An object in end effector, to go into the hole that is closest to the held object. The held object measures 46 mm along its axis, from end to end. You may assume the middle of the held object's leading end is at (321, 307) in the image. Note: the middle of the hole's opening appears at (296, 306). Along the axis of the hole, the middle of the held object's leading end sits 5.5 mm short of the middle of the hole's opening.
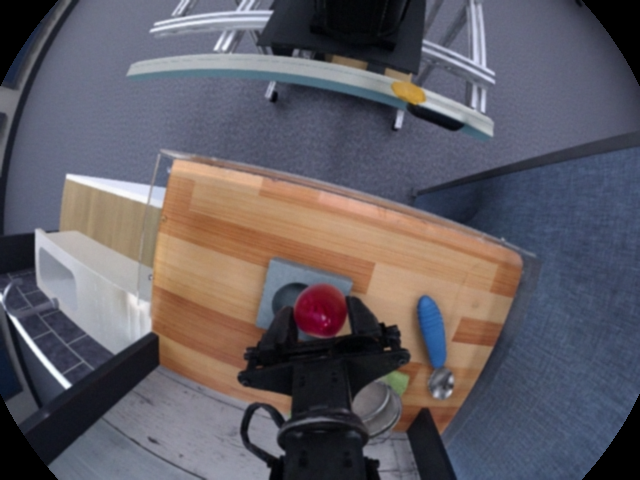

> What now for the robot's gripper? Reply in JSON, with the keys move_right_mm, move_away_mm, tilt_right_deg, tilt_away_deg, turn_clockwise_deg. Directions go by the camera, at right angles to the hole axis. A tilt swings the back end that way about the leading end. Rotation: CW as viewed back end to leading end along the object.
{"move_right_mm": -20.0, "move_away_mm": 6.7, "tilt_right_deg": 1, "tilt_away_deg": 6, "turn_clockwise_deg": 0}

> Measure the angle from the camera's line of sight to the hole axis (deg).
22°

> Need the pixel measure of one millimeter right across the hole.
1.2

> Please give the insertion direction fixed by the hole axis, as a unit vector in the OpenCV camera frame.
[0.05, -0.09, 1.00]

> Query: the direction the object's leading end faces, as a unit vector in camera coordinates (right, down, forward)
[0.03, 0.01, 1.00]

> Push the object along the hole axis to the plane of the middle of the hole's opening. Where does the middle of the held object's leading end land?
(321, 305)
